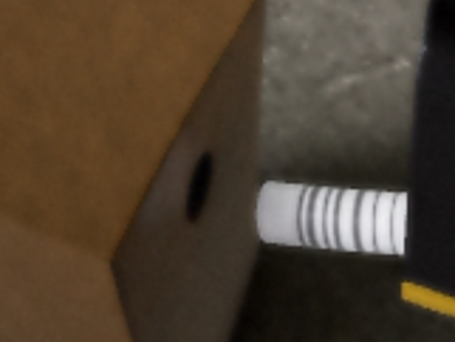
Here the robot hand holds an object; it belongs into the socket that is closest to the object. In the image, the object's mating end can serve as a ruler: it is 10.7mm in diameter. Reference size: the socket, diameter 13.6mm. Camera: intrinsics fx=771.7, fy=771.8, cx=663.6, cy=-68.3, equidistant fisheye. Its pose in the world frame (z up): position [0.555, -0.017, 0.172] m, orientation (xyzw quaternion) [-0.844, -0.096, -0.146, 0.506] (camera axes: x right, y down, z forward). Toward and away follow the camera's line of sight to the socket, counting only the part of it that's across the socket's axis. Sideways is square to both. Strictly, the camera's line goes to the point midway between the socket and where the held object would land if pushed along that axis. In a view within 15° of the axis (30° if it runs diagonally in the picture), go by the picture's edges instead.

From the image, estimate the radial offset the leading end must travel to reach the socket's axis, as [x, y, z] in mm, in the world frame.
[0.0, 0.1, 0.8]

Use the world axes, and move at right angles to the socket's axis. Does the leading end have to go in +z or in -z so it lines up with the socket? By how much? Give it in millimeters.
+z, 0.8 mm

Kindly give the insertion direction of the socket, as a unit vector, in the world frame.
[-1.00, -0.10, 0.00]

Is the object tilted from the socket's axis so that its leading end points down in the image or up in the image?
Down

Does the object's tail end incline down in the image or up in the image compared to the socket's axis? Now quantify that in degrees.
Up, 10°

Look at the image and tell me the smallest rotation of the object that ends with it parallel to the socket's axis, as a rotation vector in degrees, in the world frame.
[-1, 14, -2]

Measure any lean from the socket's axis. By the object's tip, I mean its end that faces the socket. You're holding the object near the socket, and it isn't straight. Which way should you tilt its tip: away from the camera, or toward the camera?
toward

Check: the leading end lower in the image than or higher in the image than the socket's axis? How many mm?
Lower, 0.5 mm

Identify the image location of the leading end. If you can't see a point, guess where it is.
(267, 211)

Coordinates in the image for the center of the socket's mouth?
(199, 187)

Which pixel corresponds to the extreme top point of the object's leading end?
(269, 181)

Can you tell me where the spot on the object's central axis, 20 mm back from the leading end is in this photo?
(375, 221)

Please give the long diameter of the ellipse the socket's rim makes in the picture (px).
76 px

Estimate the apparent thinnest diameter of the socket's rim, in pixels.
20 px

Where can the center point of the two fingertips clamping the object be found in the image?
(453, 230)

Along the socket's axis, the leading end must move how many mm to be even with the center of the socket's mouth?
13.0 mm

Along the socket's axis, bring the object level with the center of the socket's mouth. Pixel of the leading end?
(199, 190)
